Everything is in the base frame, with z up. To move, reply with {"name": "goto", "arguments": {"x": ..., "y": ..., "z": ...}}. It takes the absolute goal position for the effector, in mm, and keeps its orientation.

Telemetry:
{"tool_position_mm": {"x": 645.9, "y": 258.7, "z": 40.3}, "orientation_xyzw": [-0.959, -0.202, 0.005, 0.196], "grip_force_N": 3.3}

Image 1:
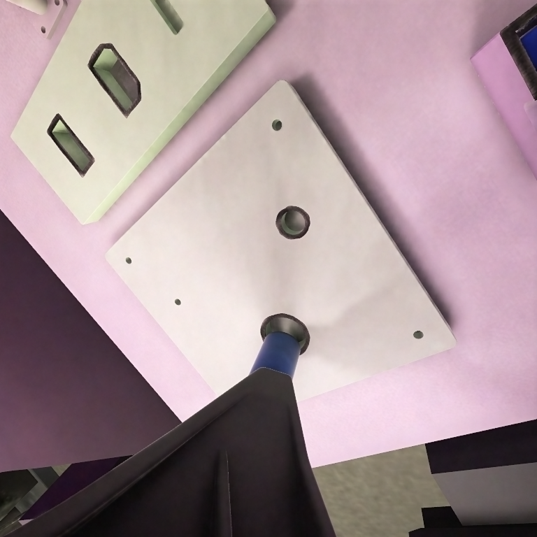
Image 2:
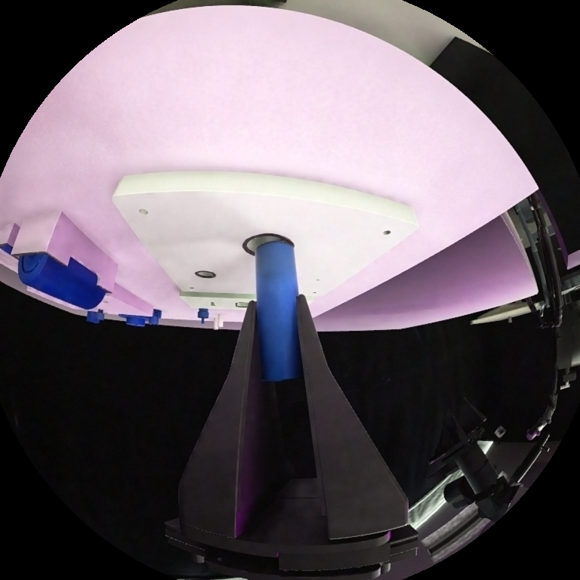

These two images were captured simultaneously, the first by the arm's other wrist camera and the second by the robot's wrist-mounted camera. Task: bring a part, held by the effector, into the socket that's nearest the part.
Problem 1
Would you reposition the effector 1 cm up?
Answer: {"name": "goto", "arguments": {"x": 645.9, "y": 258.7, "z": 50.3}}

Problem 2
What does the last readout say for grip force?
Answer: 3.3 N
